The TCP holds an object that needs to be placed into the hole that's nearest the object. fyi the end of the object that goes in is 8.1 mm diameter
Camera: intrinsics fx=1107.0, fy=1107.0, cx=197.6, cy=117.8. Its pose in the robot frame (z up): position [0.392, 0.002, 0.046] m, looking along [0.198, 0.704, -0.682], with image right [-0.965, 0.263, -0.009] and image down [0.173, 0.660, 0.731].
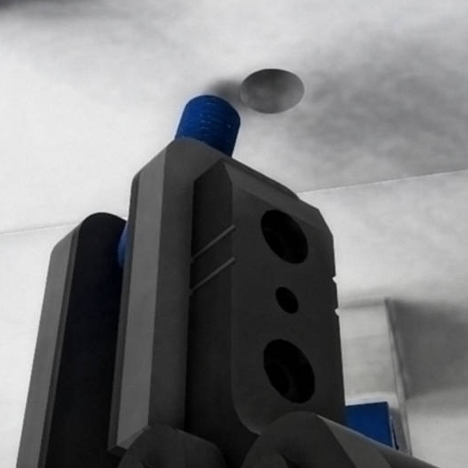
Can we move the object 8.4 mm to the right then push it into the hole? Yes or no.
No. Swing the object's tail end 10° to the right and 8° away from the viewer, pivoting on its leading end. Then make that move, and guide it straight in.
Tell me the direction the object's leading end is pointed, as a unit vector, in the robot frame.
[-0.14, 0.17, -0.97]
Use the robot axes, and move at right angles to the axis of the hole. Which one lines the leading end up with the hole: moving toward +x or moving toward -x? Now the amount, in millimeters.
8.1 mm -x
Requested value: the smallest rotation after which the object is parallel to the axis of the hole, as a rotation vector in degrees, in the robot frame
[-10, -8, 0]
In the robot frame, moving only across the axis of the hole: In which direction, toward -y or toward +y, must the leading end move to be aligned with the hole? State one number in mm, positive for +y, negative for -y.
2.1
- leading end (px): [212, 116]
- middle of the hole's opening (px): [272, 92]
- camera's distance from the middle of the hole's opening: 15.6 cm
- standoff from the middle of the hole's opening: 4.7 mm
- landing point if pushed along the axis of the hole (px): [212, 92]
